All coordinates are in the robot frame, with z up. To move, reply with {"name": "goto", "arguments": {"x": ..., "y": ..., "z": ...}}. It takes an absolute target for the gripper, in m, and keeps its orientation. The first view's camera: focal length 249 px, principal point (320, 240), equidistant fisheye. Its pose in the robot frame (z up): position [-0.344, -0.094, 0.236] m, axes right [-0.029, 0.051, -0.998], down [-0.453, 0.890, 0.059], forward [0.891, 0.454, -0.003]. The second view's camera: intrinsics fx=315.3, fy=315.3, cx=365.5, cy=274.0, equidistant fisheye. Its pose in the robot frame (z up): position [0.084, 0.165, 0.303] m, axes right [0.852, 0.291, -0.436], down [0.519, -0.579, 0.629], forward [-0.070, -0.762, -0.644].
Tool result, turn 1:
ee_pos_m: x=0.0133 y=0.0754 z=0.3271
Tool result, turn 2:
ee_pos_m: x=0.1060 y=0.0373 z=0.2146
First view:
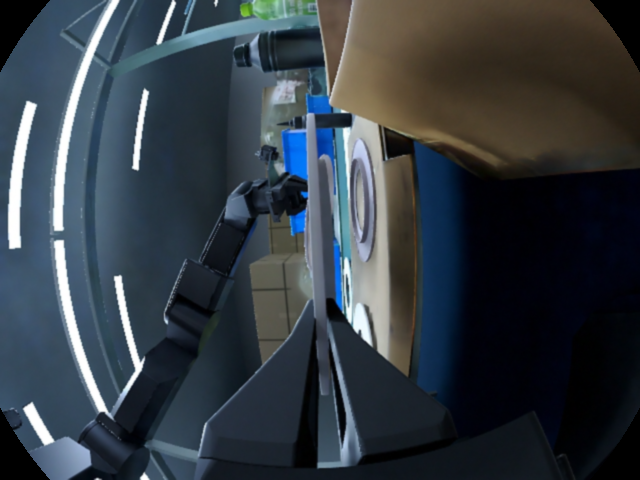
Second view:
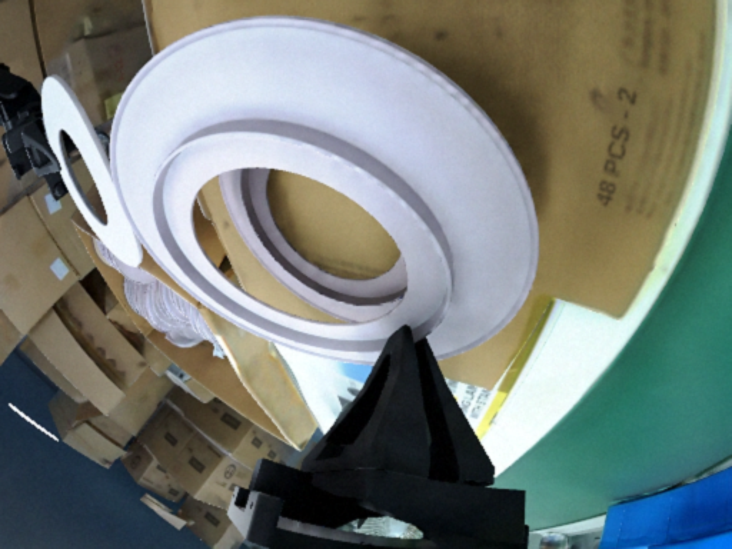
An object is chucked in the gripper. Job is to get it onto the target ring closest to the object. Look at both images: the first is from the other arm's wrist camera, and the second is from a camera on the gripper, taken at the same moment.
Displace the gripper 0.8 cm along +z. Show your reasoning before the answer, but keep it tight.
Now at x=0.1060 y=0.0373 z=0.2146
Move by x=0.0000 y=0.0000 z=0.0080
x: 0.1060 + 0.0000 = 0.1060
y: 0.0373 + 0.0000 = 0.0373
z: 0.2146 + 0.0080 = 0.2226
So: {"name": "goto", "arguments": {"x": 0.1060, "y": 0.0373, "z": 0.2226}}
